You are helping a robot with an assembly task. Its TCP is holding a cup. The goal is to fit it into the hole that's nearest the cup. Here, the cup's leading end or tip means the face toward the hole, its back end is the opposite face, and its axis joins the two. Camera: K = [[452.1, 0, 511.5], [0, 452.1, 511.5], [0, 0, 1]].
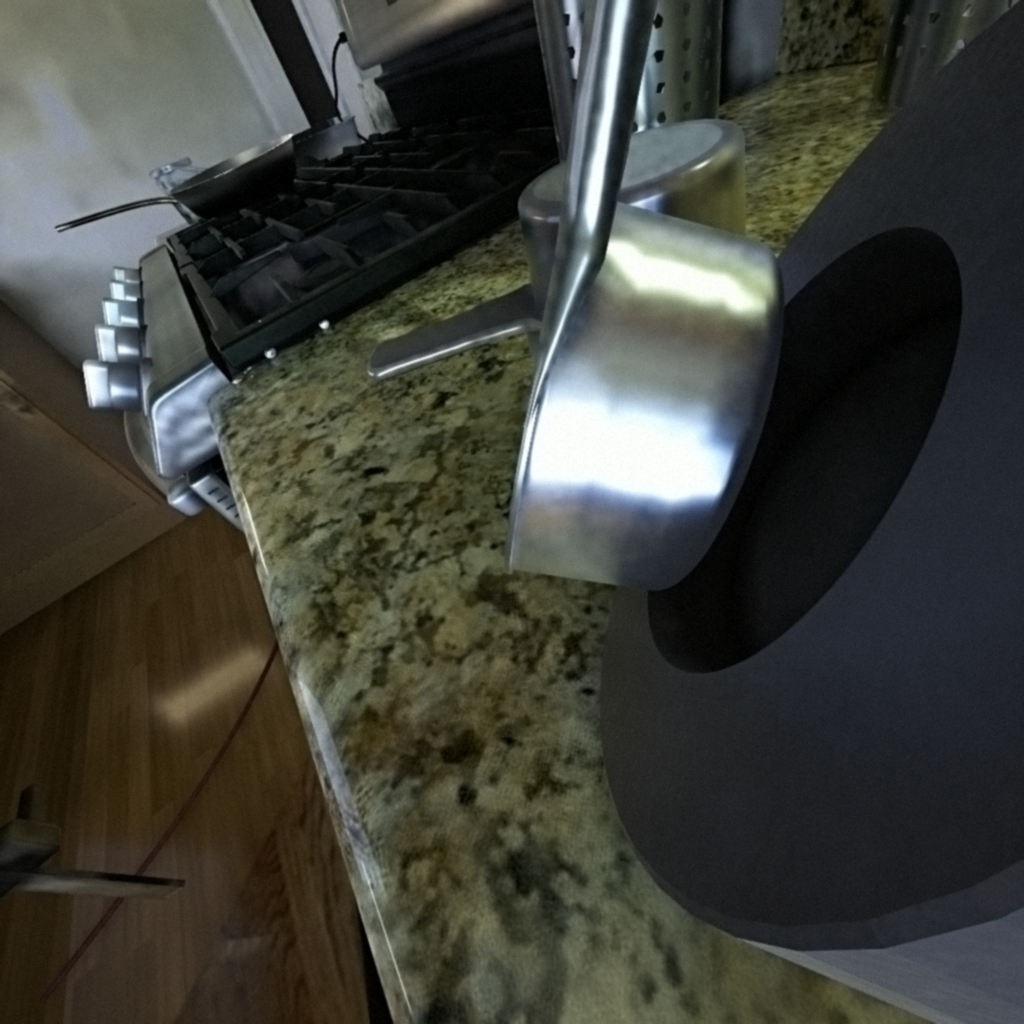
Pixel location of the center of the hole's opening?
x=744, y=464

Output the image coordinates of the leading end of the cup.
x=697, y=431

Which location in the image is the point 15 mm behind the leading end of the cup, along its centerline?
x=607, y=413

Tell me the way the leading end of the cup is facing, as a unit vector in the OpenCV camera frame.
[0.97, 0.22, -0.07]

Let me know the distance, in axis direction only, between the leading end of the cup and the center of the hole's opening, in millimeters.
6.3

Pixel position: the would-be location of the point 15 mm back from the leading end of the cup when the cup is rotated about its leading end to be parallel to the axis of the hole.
x=612, y=398

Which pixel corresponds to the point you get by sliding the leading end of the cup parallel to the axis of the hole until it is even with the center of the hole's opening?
x=733, y=445

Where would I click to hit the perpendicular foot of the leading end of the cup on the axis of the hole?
x=704, y=449

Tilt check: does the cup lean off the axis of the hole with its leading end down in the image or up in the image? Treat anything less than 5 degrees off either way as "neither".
up

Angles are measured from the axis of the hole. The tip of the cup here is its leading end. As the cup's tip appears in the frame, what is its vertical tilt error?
Tip tilted up

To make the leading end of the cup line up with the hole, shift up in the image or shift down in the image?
down

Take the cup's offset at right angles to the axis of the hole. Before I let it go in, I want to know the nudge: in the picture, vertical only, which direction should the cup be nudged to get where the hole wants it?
Down

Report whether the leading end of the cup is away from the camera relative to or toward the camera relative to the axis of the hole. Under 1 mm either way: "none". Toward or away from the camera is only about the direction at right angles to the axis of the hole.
away

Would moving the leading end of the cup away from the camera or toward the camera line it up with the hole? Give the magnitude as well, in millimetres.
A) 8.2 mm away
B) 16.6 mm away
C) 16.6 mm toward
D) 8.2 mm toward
D

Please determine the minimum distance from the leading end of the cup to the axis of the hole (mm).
8.4
